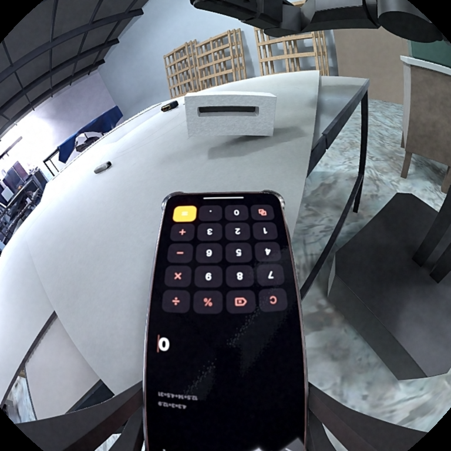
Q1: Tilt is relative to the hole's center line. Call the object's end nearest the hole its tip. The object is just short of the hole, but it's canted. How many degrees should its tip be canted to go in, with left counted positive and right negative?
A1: +2°
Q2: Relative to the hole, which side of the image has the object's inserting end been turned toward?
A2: Right
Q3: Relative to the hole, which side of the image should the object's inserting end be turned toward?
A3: Left
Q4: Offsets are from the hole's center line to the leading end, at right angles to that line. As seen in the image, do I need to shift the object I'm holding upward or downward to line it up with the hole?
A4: upward
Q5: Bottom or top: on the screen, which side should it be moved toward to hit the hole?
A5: top
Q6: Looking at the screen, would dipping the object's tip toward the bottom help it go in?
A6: Yes
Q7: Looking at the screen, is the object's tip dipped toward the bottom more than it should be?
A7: No
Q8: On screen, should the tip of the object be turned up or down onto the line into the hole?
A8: down
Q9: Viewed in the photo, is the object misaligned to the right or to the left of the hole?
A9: Left
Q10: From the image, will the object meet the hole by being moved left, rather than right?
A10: No
